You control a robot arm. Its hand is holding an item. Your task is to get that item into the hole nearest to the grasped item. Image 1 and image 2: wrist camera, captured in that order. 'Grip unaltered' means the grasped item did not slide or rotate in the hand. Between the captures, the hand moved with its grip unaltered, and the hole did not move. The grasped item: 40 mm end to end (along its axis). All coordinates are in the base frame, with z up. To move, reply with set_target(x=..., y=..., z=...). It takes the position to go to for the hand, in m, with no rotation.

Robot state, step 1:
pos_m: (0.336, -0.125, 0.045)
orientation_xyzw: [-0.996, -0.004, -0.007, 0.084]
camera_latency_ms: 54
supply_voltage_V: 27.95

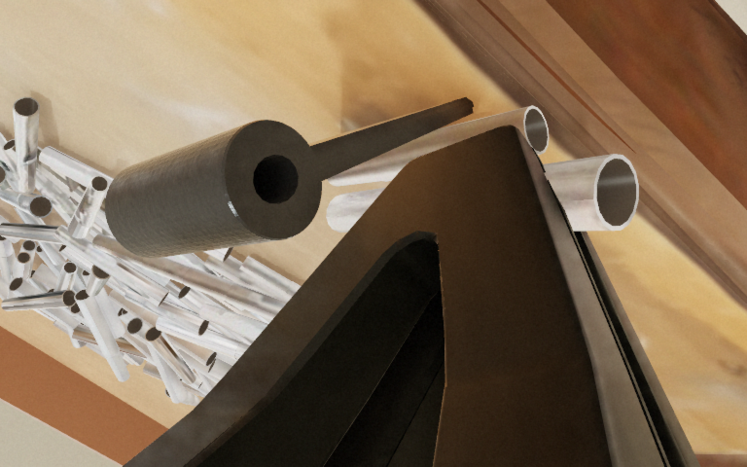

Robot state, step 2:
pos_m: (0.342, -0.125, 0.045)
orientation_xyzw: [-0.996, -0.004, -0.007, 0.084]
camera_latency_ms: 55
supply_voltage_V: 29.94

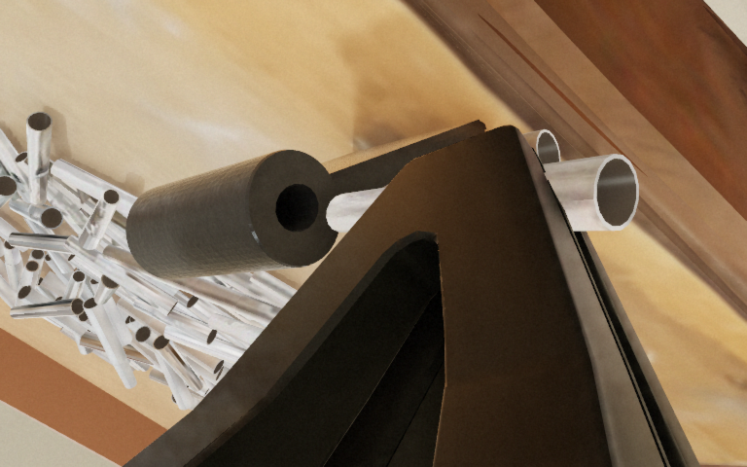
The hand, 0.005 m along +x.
set_target(x=0.347, y=-0.125, z=0.045)
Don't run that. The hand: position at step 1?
(0.336, -0.125, 0.045)
